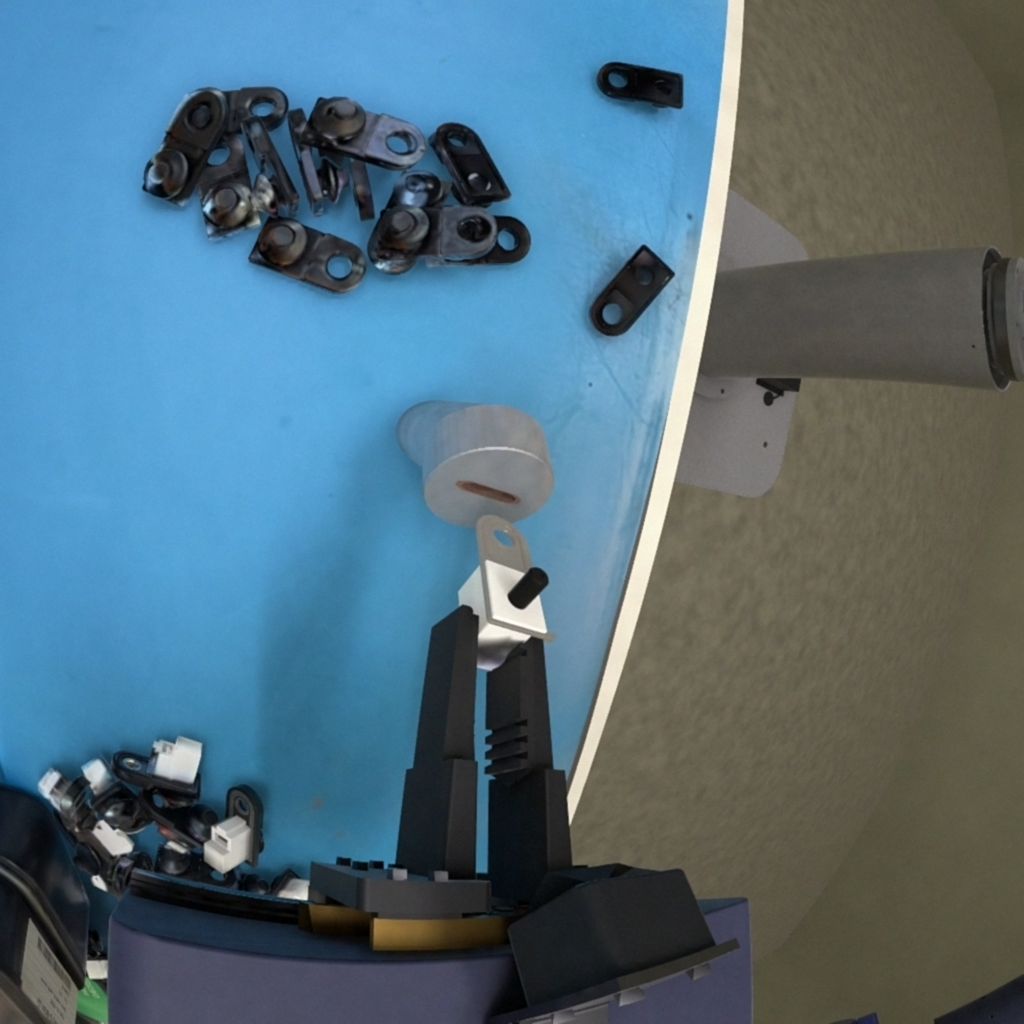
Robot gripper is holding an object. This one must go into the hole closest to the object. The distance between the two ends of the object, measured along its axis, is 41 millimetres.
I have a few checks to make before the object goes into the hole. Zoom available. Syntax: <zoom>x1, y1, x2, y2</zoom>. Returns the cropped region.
<zoom>380, 420, 640, 680</zoom>
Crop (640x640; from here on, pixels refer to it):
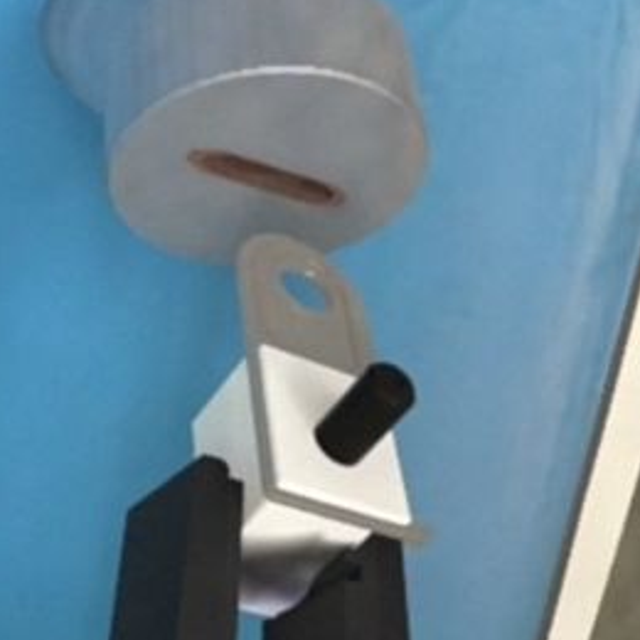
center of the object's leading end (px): (294, 242)
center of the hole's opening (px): (269, 178)
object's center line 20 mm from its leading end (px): (314, 364)
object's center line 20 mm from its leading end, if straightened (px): (313, 393)
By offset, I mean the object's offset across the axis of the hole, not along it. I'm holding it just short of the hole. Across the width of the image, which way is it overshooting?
To the right.
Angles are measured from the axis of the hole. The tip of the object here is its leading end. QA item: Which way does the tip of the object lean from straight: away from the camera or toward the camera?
The tip leans 16° away from the camera.
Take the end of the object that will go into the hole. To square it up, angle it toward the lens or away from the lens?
Toward the lens
